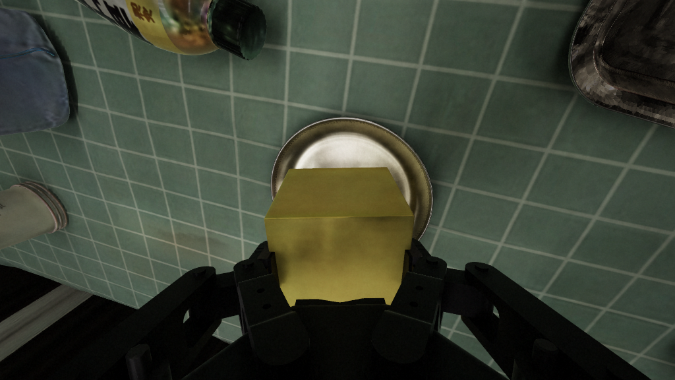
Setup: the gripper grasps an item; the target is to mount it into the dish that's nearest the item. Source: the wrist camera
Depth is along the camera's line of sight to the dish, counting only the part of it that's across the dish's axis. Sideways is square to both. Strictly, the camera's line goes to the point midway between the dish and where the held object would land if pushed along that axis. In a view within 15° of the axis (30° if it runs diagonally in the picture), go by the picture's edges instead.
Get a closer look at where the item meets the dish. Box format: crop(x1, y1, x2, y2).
crop(180, 30, 500, 350)
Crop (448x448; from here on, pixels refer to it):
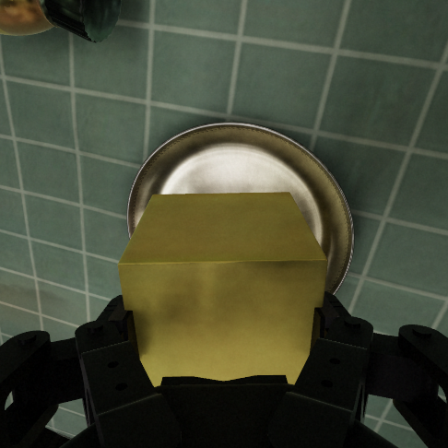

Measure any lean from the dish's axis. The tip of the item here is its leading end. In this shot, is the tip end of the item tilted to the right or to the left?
It's tilted to the left.

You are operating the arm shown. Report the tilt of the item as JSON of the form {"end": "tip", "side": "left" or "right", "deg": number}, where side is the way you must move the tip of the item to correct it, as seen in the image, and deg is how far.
{"end": "tip", "side": "right", "deg": 13}

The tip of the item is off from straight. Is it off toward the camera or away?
away

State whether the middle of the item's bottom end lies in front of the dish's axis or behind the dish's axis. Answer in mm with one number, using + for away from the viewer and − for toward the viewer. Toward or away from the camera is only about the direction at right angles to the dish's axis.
0

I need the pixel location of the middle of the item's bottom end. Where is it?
[221, 252]

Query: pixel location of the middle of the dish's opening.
[230, 239]

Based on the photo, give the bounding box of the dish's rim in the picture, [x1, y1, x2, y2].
[129, 126, 347, 328]

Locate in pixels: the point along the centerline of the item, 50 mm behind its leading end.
[222, 310]

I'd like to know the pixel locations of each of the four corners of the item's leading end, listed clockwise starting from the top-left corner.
[151, 193], [290, 191], [281, 304], [162, 305]

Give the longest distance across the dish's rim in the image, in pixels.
223 px

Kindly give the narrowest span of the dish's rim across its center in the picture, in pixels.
195 px

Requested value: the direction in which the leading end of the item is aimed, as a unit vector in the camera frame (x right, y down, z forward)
[-0.01, -0.41, 0.91]

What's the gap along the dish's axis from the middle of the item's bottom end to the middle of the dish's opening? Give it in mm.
18 mm

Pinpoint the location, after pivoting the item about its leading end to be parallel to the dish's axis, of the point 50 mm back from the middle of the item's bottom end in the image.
[193, 308]

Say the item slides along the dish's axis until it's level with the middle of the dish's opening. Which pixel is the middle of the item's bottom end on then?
[228, 238]
